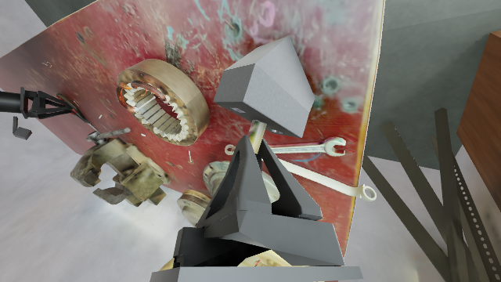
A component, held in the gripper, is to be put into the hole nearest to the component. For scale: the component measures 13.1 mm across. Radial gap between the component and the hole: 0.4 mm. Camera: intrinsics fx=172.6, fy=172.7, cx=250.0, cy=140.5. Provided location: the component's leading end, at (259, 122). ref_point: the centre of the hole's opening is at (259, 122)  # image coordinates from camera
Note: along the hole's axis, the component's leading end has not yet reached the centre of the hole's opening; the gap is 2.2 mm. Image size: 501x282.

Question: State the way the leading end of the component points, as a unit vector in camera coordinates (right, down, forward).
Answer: [0.30, -0.95, 0.06]
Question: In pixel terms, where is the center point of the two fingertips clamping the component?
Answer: (250, 140)
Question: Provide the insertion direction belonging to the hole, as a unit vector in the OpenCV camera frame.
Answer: [0.30, -0.95, 0.08]
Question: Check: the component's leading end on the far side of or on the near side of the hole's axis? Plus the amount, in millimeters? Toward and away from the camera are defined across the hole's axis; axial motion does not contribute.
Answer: Unclear from this view: somewhere between 25.0 mm to the near side and 5.0 mm to the near side. I'd look again from closer, or from another side.
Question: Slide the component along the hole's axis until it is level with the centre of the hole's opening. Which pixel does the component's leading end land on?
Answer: (260, 120)
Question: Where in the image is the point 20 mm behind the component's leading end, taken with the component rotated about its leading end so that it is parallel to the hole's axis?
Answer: (252, 144)
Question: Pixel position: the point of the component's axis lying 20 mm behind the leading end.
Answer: (252, 144)
